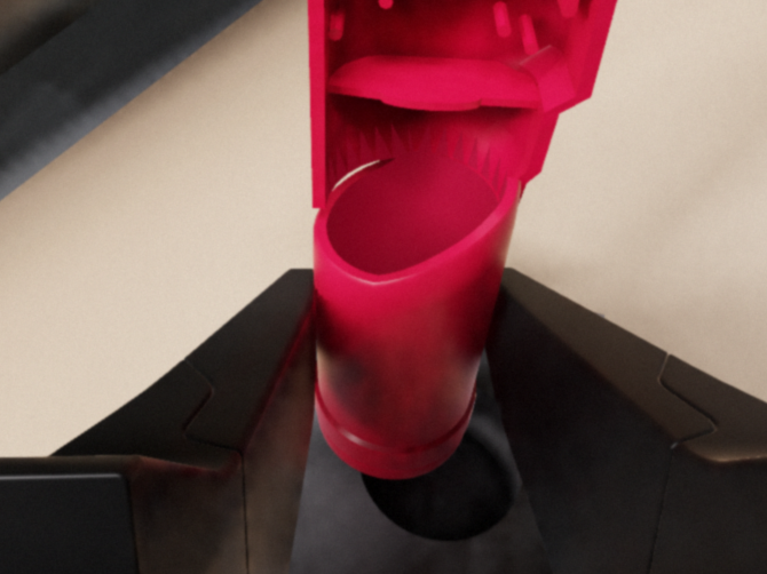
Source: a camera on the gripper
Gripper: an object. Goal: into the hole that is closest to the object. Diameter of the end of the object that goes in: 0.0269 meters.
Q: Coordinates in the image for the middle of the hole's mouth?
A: (440, 452)

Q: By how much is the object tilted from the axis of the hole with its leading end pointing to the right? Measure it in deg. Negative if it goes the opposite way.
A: -1.7

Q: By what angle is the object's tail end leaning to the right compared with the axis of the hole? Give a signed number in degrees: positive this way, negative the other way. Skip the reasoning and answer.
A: 1.7

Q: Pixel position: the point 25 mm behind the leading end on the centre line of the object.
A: (401, 319)

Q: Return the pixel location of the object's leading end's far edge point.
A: (399, 344)

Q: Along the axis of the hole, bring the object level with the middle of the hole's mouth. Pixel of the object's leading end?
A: (391, 420)

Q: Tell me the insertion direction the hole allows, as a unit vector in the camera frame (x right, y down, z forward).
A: [0.01, 0.72, 0.69]

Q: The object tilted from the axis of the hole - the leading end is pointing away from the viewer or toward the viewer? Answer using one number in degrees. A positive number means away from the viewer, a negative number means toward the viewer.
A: -3.7

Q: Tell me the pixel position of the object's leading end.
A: (391, 407)

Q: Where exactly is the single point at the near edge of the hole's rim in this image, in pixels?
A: (434, 540)

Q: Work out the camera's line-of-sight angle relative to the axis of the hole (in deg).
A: 24.2

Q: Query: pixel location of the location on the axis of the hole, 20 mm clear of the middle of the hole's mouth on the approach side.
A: (449, 395)

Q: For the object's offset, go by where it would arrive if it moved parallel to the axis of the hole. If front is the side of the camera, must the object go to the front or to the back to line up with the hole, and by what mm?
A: To the front, 4.4 mm.

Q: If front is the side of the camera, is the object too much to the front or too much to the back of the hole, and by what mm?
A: Too much to the back, 4.4 mm.

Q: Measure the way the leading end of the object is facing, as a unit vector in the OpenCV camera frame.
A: [-0.03, 0.76, 0.65]

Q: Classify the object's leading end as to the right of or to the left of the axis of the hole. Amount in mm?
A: 9.1 mm left

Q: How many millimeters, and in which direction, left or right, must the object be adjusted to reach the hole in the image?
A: 9.1 mm, right
